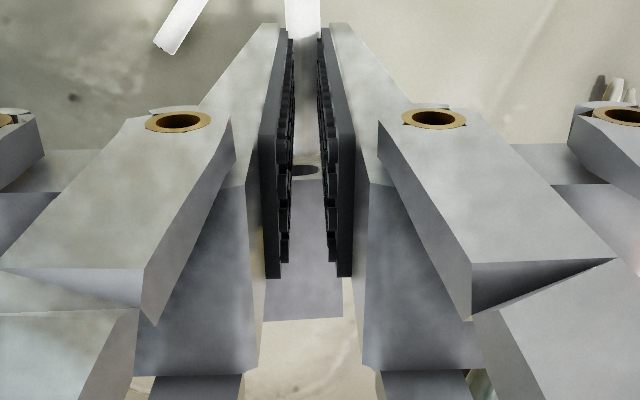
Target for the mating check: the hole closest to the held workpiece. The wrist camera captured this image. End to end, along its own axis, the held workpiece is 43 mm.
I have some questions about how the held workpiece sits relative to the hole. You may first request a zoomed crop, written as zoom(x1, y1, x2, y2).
zoom(210, 20, 410, 220)
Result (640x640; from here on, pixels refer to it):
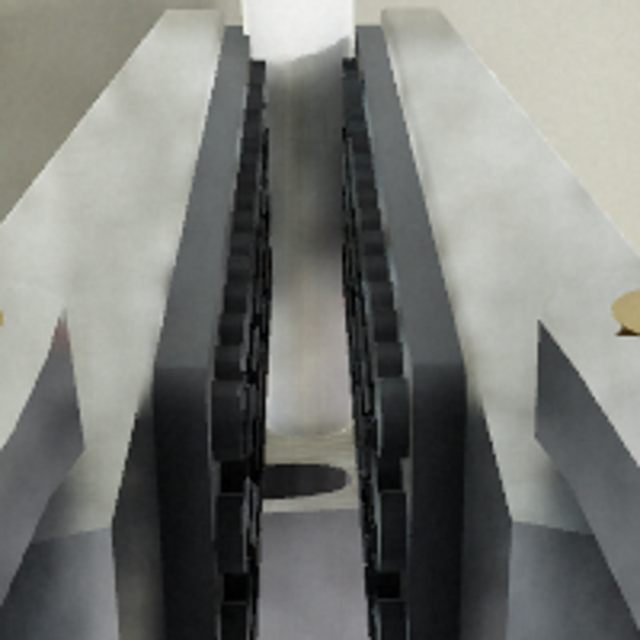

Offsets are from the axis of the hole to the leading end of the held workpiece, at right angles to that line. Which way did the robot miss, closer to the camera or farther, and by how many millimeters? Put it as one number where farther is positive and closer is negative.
+7.2 mm

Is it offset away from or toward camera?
Away

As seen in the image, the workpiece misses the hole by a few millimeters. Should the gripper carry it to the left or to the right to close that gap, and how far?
To the left, 3.8 mm

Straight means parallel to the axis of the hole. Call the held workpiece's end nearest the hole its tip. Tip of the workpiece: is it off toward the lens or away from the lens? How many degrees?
Away from the lens, 20°

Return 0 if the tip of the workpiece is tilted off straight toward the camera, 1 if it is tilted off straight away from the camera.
1

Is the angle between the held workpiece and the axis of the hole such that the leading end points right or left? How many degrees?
0 deg
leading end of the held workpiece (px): (311, 421)
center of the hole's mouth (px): (267, 481)
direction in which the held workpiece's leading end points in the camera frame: [0.01, 0.80, 0.60]
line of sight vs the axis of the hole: 76 deg
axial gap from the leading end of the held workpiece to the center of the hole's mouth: 3.2 mm
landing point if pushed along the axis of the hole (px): (313, 458)
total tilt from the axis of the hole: 20 deg
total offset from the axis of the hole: 8.2 mm
